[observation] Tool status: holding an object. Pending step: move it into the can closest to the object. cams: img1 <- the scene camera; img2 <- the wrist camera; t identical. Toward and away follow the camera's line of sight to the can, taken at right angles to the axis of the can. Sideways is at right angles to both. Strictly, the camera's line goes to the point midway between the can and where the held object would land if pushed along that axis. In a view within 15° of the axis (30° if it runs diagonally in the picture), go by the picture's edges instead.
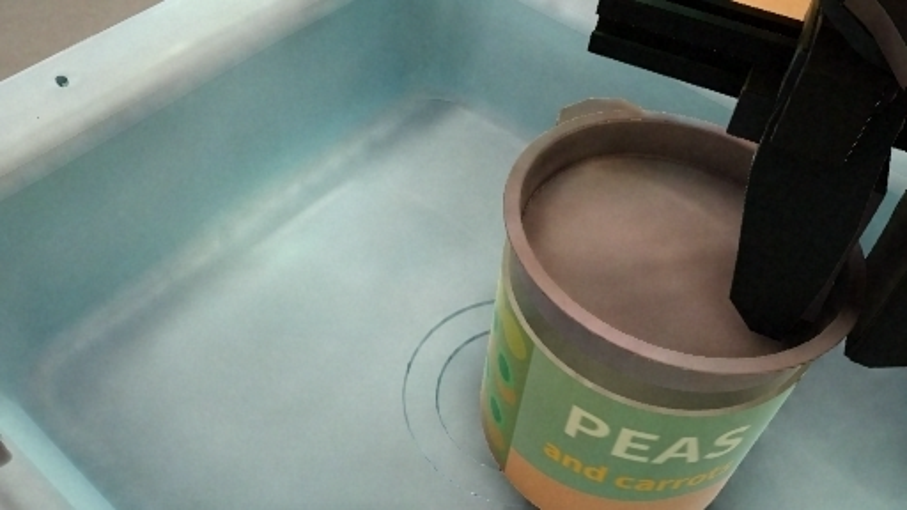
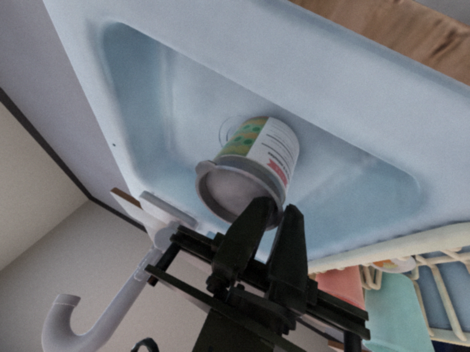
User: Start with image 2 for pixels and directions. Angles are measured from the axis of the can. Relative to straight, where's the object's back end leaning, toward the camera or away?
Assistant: It's leaning toward the camera.
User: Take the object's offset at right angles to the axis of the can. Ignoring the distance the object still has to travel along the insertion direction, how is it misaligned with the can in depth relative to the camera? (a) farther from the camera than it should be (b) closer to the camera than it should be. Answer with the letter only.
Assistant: a
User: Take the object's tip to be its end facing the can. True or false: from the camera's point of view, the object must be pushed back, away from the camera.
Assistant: False
